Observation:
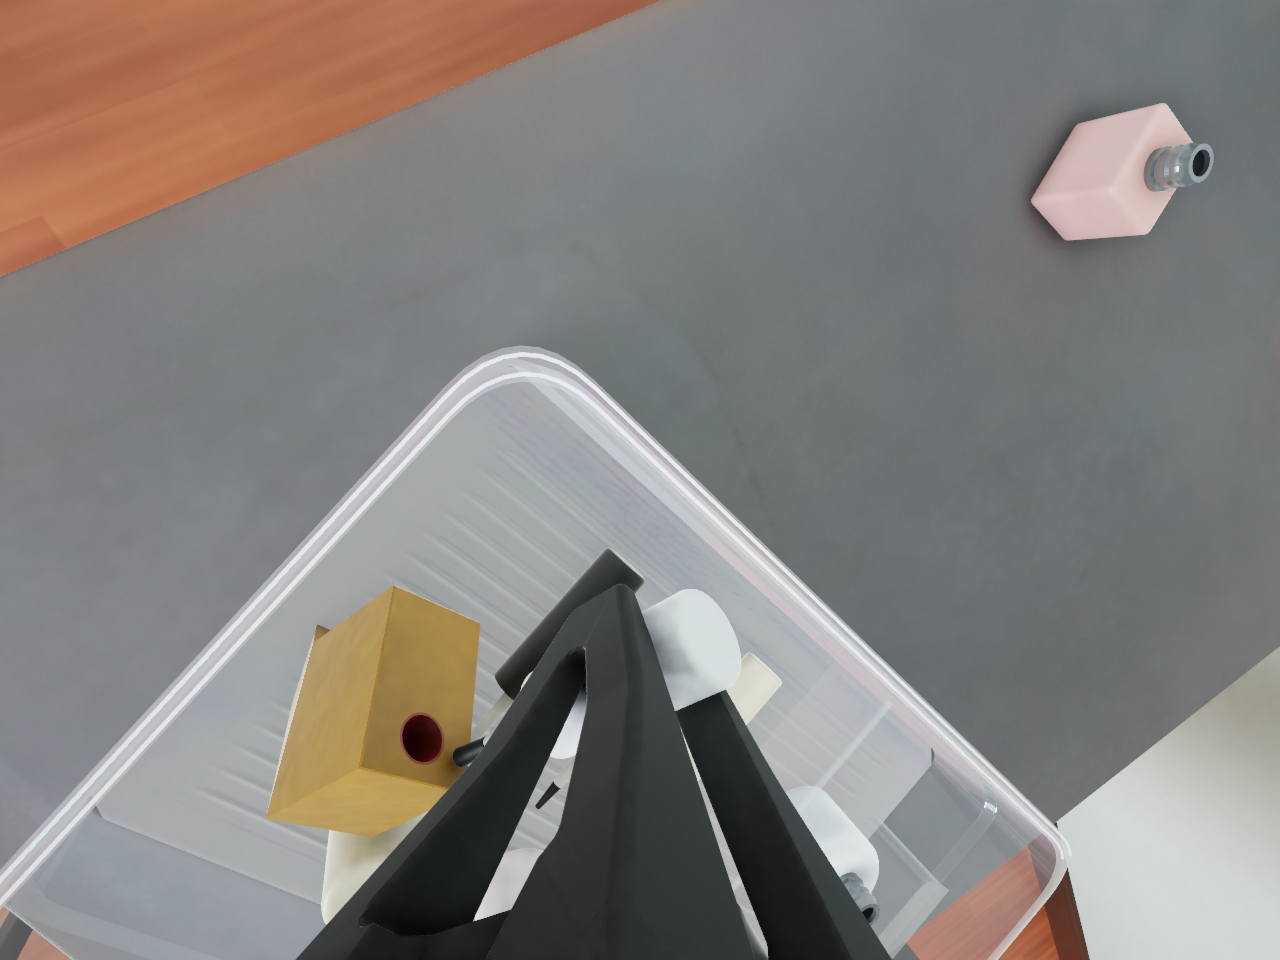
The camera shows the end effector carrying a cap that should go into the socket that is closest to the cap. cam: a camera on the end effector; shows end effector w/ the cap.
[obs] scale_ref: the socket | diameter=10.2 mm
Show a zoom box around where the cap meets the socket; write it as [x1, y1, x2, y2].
[370, 680, 540, 850]
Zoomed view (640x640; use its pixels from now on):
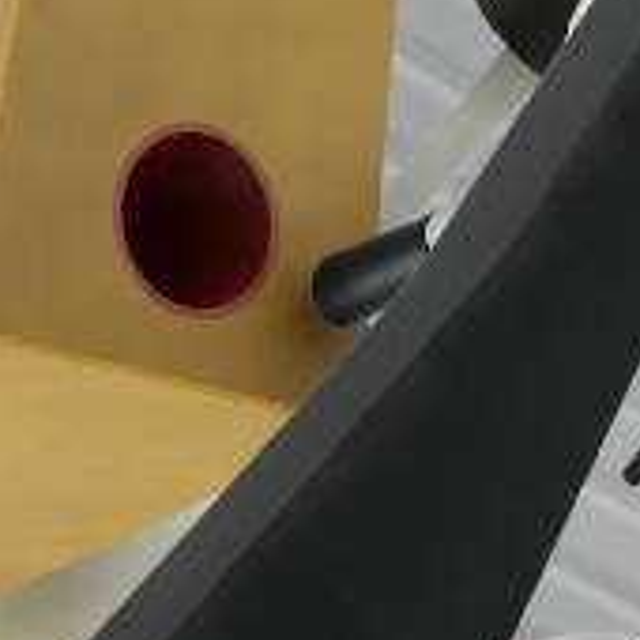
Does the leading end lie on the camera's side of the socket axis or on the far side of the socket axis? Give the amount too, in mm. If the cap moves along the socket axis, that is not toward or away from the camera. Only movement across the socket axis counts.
Far side, 6 mm
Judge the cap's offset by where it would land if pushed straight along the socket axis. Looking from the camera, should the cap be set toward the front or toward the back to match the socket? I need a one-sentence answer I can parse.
It should be set toward the front.
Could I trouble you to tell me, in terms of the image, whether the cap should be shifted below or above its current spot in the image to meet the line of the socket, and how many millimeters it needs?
Above, 8 mm
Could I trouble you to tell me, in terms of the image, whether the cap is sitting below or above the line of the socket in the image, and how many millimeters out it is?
Below, 8 mm
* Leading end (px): (341, 290)
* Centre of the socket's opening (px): (197, 218)
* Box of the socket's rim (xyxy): [121, 131, 270, 309]
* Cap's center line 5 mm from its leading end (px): (393, 265)
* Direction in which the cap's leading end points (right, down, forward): [-0.74, 0.49, 0.46]
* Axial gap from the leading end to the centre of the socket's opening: 2 mm
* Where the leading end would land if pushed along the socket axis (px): (322, 300)
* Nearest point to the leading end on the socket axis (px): (216, 208)
